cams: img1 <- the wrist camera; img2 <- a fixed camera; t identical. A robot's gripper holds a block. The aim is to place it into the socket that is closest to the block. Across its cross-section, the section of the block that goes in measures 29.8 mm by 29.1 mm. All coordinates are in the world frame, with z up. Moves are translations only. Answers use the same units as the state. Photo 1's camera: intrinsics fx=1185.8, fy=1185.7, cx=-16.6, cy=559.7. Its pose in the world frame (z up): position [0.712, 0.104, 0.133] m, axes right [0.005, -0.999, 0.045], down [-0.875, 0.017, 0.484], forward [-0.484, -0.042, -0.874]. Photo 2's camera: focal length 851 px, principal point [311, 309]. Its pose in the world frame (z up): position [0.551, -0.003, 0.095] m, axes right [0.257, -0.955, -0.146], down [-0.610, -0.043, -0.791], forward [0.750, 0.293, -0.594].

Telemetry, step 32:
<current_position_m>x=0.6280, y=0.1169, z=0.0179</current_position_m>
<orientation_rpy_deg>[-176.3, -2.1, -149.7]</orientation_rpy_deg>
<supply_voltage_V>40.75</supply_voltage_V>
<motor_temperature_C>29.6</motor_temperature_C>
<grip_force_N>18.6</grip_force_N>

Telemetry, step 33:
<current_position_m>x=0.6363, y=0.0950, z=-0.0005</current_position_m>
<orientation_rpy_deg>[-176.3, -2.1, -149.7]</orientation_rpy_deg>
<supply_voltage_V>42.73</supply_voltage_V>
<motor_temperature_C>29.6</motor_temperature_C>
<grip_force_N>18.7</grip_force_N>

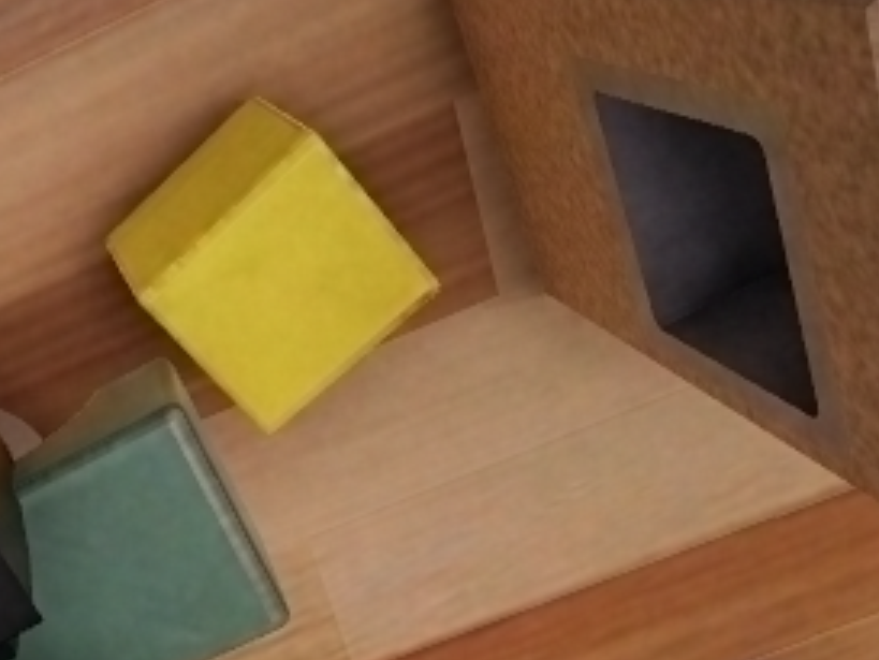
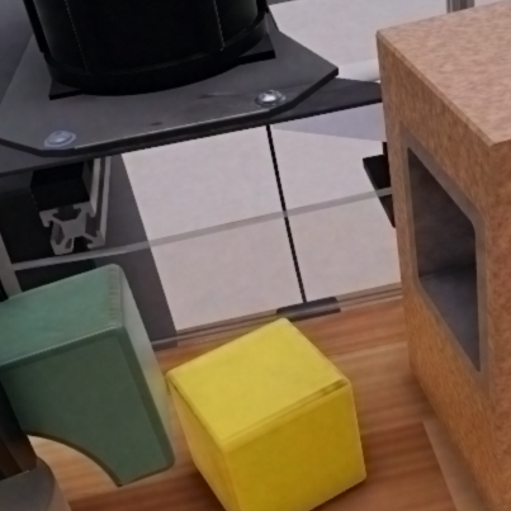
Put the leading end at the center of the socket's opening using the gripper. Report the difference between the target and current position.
x=0.0289, y=-0.0484, z=0.0037
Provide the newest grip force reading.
18.7 N
